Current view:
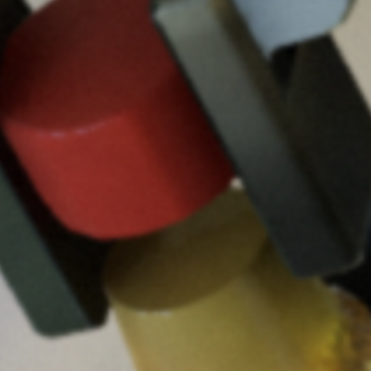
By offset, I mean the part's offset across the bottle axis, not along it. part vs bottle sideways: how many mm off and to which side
1.9 mm, right
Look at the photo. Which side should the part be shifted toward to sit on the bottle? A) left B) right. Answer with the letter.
A
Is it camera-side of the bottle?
No.
